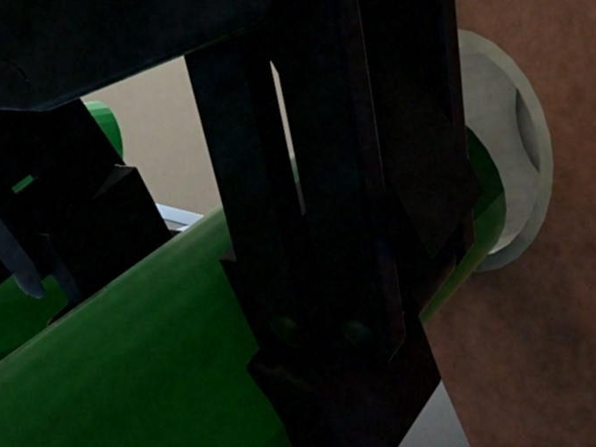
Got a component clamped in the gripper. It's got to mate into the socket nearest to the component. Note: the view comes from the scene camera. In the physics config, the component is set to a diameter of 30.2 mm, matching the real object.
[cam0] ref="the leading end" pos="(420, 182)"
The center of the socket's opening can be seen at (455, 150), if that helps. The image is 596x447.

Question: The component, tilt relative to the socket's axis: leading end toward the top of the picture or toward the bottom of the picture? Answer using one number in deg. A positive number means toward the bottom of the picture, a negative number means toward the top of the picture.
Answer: -19
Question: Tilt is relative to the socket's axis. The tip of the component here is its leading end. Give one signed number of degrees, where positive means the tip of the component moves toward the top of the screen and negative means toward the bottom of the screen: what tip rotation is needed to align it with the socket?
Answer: -19
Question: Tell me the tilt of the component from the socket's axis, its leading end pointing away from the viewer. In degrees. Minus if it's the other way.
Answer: 4
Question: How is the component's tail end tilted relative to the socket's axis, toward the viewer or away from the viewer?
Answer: Toward
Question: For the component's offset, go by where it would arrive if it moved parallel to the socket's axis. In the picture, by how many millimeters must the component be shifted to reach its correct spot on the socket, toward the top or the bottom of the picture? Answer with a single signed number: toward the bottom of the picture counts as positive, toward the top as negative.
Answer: -3.4 mm
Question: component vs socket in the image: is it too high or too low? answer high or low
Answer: low
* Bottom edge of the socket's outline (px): (483, 255)
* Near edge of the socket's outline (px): (534, 127)
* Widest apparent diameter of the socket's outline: 215 px
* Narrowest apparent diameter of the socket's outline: 152 px
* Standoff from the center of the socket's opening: 8.4 mm
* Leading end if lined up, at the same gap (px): (418, 160)
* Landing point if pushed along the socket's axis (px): (457, 171)
